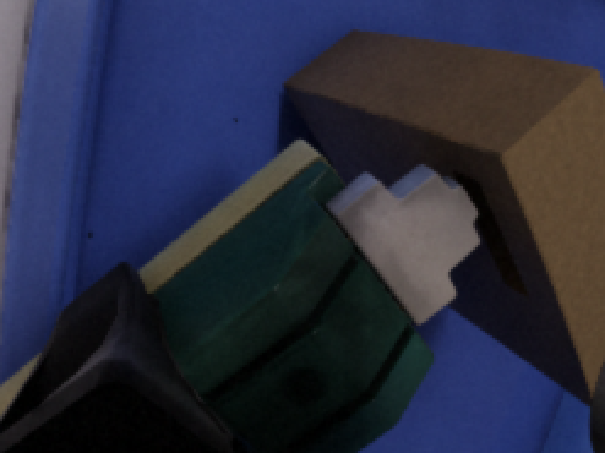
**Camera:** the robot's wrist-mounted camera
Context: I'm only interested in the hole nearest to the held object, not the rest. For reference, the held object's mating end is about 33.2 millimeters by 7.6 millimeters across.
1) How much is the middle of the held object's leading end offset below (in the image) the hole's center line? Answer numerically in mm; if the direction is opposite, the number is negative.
-11
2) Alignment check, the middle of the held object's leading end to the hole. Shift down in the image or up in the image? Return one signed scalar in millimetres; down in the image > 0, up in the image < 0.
11
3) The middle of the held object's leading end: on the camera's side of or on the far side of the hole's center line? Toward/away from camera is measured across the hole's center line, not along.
Camera's side
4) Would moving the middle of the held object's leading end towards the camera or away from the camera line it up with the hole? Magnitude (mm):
10 mm away
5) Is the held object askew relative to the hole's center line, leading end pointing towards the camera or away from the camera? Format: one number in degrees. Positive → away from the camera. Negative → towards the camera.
-10
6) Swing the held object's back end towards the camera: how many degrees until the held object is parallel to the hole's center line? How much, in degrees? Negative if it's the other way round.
10
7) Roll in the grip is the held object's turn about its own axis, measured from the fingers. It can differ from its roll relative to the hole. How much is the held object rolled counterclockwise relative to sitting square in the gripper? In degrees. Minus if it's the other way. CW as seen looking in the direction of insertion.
6
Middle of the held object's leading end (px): [463, 193]
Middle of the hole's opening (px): [493, 236]
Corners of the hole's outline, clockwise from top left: [451, 169], [477, 180], [529, 298], [504, 283]
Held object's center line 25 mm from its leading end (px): [370, 270]
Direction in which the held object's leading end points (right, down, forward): [0.76, -0.62, -0.17]
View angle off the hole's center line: 70 degrees
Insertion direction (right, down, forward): [0.78, -0.63, 0.00]
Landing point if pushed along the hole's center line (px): [472, 185]
